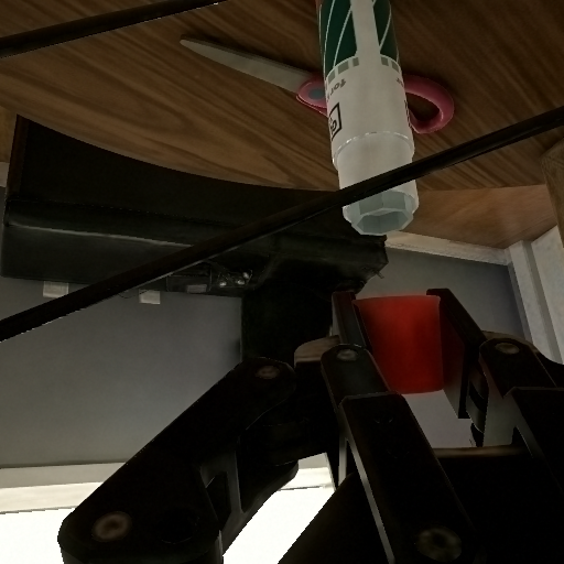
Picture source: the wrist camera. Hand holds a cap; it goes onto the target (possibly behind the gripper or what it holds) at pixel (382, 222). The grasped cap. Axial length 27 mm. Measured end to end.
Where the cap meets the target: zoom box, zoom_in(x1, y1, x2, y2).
zoom_in(190, 190, 470, 470)
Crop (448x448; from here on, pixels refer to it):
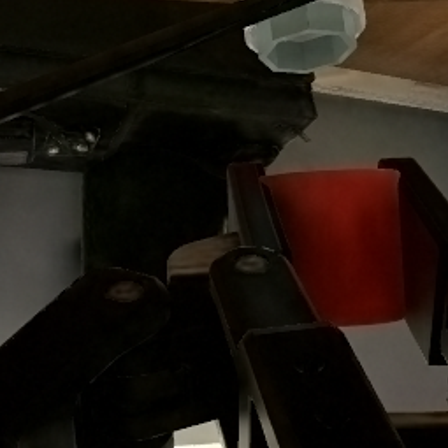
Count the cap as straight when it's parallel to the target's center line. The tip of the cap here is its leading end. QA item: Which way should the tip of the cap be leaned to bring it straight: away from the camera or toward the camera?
The tip should be leaned 14° away from the camera.
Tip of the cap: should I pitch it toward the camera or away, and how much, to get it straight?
Away, 14°
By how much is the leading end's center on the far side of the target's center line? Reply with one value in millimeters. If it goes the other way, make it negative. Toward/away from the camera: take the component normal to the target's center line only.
1.7
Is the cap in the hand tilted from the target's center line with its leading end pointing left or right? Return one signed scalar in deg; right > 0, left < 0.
4
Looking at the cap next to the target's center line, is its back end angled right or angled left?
left
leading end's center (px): [325, 175]
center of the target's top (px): [307, 52]
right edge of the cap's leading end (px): [399, 171]
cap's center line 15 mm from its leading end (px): [330, 256]
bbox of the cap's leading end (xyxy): [254, 168, 399, 181]
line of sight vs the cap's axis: 86°
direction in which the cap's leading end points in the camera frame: [-0.04, -0.99, 0.11]
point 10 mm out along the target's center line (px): [313, 99]
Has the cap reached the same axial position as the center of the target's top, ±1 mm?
no
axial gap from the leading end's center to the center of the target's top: 24.7 mm
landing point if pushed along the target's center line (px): [309, 56]
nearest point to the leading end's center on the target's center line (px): [323, 172]
